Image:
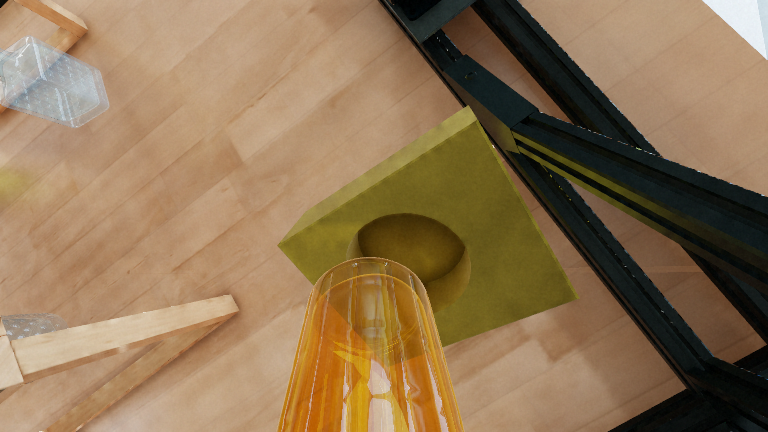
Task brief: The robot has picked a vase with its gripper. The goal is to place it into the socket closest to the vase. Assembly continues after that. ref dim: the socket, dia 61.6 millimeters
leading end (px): (368, 303)
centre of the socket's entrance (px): (406, 269)
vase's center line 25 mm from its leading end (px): (369, 342)
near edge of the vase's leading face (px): (377, 255)
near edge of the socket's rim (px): (419, 214)
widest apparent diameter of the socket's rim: 126 px
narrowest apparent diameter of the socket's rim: 102 px
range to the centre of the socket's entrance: 16.0 cm
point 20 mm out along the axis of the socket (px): (402, 296)
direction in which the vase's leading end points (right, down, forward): [-0.06, -0.44, 0.90]
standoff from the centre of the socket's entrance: 0.63 cm
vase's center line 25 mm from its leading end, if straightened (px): (358, 342)
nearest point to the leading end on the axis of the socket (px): (405, 276)
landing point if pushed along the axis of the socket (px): (371, 295)
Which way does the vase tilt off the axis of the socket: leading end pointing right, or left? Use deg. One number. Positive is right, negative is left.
-11
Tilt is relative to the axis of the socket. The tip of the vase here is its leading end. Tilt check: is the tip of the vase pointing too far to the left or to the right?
left
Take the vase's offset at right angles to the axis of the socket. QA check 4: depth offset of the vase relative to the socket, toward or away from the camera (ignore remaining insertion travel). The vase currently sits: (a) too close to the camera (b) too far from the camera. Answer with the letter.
b
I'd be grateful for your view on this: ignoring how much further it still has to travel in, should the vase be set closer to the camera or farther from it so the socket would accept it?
closer
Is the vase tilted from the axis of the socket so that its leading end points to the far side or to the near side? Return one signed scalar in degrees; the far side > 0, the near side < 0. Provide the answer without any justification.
3
